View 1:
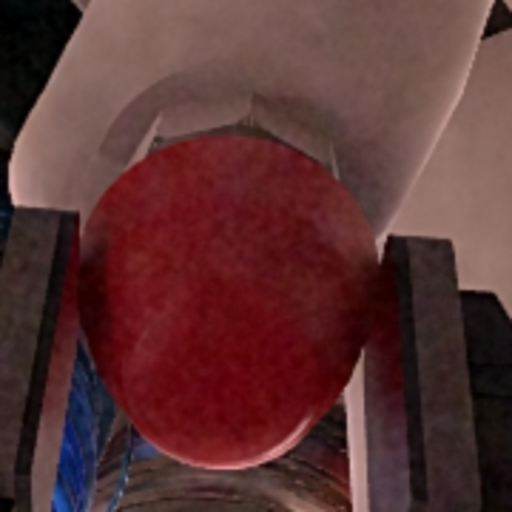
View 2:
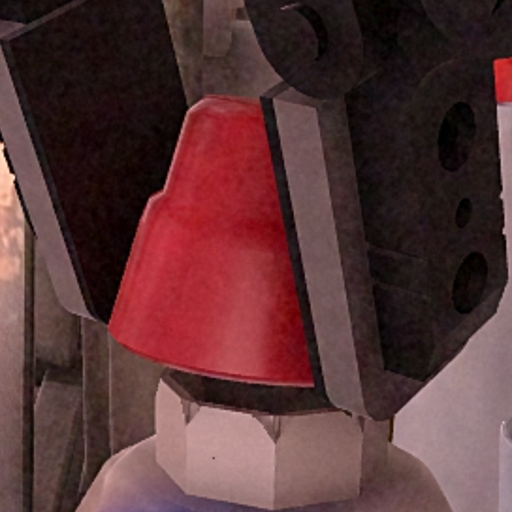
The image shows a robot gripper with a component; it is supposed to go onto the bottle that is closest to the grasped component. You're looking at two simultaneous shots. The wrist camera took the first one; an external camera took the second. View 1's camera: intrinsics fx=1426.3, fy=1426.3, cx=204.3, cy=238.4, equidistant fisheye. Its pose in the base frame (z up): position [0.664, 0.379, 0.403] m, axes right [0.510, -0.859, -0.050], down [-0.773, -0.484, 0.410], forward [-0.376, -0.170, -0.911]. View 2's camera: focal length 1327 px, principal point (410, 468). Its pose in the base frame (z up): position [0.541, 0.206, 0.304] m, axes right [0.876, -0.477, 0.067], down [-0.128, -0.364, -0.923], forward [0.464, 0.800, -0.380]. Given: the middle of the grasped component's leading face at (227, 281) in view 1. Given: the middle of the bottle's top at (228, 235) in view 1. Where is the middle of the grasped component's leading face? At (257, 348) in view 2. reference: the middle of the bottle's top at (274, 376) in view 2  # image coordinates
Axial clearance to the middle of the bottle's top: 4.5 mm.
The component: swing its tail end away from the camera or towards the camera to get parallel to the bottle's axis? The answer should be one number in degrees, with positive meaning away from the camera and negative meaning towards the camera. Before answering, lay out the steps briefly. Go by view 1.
If it were straight, the component would be seen about 26° from end-on
It's seen about 20° from end-on
Its tail end leans 26 - 20 = 6° towards the camera, so its leading end points away from the camera
=> 6
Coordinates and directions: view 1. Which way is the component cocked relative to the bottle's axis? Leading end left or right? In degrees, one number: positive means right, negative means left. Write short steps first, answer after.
Leading end at (227, 281)
20 mm back along its center line: (223, 349)
If it were straight, that would be at (220, 367)
The difference has a component of 1.9 px right
At about 9.87 px/mm, that's 1.9 / 9.87 = 0.2 mm
Its tail end leans asin(0.2 / 20) = 1° that way, so its leading end points left
=> -1
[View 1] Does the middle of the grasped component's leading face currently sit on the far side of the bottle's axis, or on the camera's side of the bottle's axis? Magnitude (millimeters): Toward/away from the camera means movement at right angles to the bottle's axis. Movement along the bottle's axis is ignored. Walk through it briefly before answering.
View 1: leading end at (227, 281), bottle at (228, 235)
View 2: leading end at (257, 348), bottle at (274, 376)
Let g be the gap along the axis, d the offset away from view 1's camera, and s the offset to the right in view 1
s ≈ 0.3 mm
In view 1 it looks 5.3 mm out along the axis: 0.41 g + 0.91 d = 5.3
In view 2 it looks 3.3 mm out along the axis: 0.95 g - 0.25 d - 0.2 s = 3.3
Solving: g = 4.5 mm, d = 3.8 mm
=> far side, 3.8 mm
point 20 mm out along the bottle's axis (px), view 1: (221, 314)
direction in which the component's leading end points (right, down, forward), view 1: [0.03, -0.31, 0.95]
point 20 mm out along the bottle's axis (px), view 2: (279, 214)
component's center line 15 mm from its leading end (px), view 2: (270, 221)
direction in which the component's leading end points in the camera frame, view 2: [-0.13, 0.94, 0.30]
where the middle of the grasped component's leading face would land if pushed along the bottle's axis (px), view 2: (256, 384)
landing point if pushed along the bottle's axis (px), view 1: (228, 264)
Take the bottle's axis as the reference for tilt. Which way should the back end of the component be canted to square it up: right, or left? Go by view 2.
It should be canted left.
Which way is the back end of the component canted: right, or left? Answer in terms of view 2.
It's canted right.
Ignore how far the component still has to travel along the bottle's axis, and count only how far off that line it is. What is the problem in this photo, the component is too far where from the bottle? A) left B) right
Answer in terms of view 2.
A
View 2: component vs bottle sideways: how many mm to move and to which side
2.2 mm, right
